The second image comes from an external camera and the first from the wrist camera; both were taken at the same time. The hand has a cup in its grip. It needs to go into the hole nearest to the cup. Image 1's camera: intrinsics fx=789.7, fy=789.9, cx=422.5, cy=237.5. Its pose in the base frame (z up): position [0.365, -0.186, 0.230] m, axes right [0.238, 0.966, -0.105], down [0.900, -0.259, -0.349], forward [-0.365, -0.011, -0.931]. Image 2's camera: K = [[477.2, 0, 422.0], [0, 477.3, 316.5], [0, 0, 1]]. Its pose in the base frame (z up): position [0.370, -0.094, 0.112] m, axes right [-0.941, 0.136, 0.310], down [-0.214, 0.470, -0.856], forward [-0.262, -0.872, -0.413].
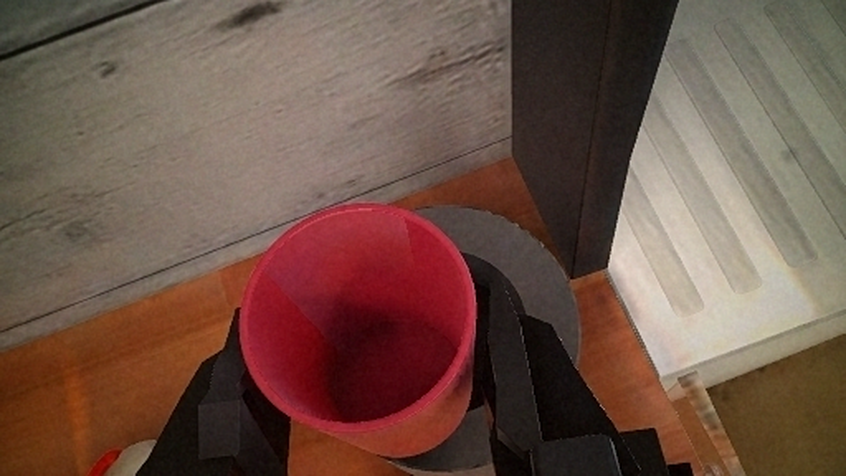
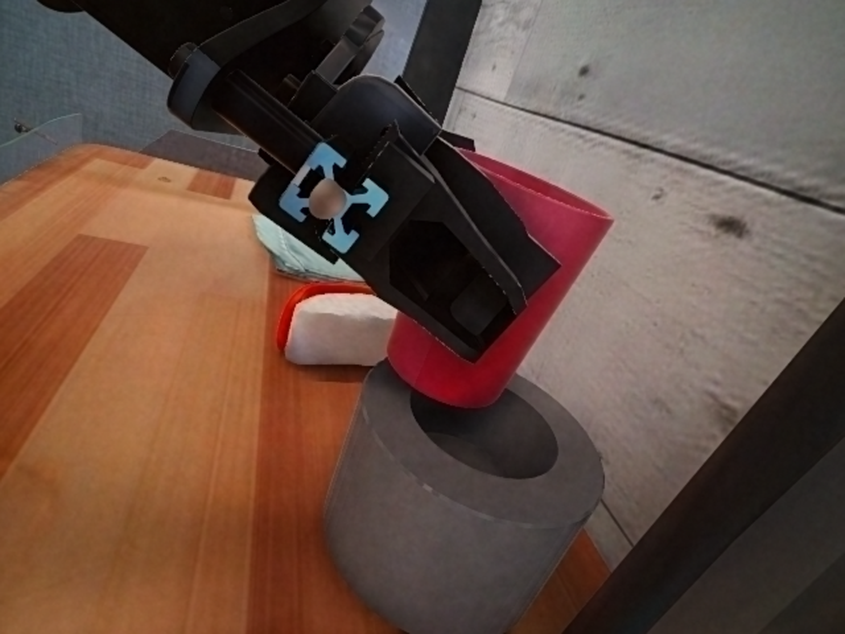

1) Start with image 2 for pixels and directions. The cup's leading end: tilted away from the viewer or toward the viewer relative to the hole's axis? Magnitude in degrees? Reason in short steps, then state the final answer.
If it were straight, the cup would be seen about 61° from end-on
It's seen about 62° from end-on
Its back end leans 62 - 61 = 1° away from the viewer, so its leading end points toward the viewer
=> toward, 1 degree
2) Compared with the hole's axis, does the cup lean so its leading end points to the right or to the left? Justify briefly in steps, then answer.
Leading end at (442, 369)
50 mm back along its center line: (522, 200)
If it were straight, that would be at (512, 196)
The difference has a component of 10.7 px to the right
At about 4.26 px/mm, that's 10.7 / 4.26 = 2.5 mm
Its back end leans asin(2.5 / 50) = 3° that way, so its leading end points to the left
=> left
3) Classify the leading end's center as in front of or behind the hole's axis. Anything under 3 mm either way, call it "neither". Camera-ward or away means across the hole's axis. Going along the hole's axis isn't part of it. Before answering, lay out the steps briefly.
Image 2: leading end at (442, 369), hole at (484, 418)
Image 1: leading end at (400, 383), hole at (442, 330)
Let g be the gap along the axis, d the offset away from image 2's camera, and s the offset to the right in image 2
s ≈ -15.5 mm
In image 2 it looks 6.9 mm out along the axis: 0.84 g + 0.54 d + 0.04 s = 6.9
In image 1 it looks -13.5 mm across the axis (right is positive): -0.87 d + 0.49 s = -13.5
Solving: g = 4.6 mm, d = 6.8 mm
=> behind
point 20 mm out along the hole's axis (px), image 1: (435, 308)
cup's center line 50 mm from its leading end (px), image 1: (360, 318)
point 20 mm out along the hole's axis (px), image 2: (513, 356)
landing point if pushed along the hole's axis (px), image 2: (437, 382)
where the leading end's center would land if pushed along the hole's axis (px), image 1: (402, 387)
